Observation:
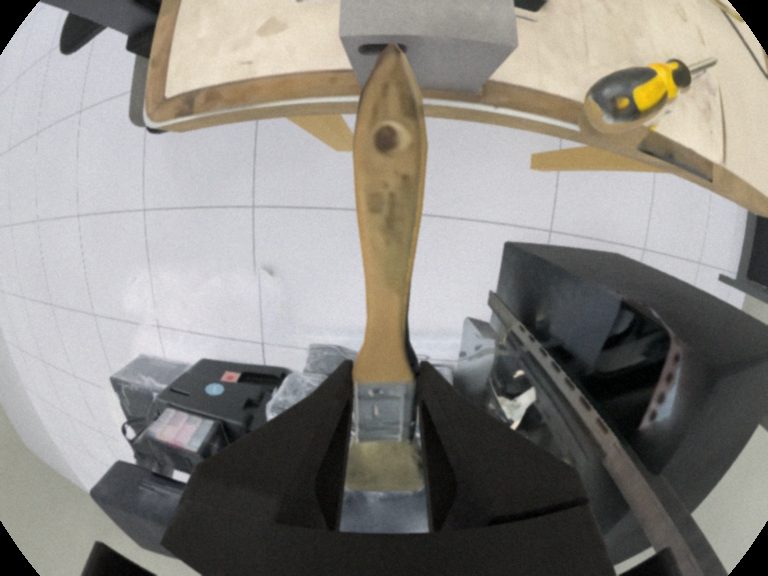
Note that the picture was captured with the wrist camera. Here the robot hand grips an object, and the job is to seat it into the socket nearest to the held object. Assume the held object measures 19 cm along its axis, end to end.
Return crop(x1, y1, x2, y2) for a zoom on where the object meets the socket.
crop(310, 0, 540, 230)
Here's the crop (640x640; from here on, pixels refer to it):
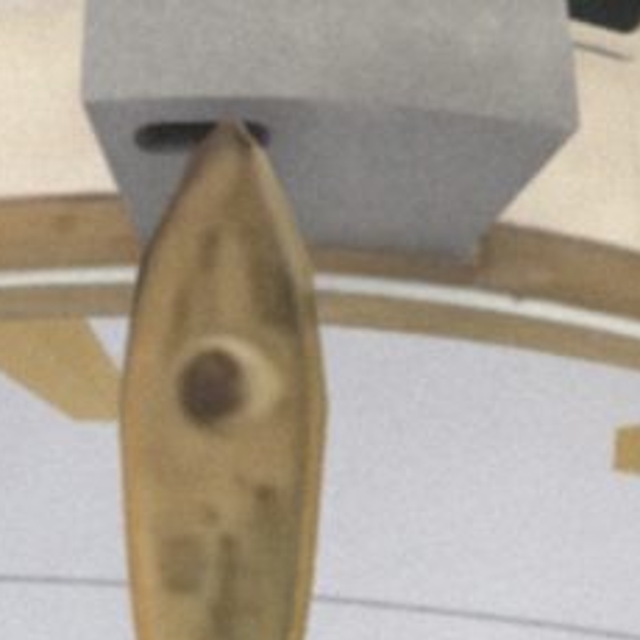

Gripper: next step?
Shift the object 3.1 mm to the left and 8.1 mm further from the camera. Then guide it straight in.

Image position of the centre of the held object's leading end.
[228, 126]

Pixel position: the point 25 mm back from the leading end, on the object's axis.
[226, 322]

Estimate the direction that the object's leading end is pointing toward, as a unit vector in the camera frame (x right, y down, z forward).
[0.01, -0.95, -0.31]

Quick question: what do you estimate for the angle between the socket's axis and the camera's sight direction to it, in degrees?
65

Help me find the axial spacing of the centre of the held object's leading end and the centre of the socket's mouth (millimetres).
2.2

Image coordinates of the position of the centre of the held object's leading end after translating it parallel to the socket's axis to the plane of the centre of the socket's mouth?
[228, 111]

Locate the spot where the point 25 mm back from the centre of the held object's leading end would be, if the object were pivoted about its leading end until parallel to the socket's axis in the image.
[226, 323]
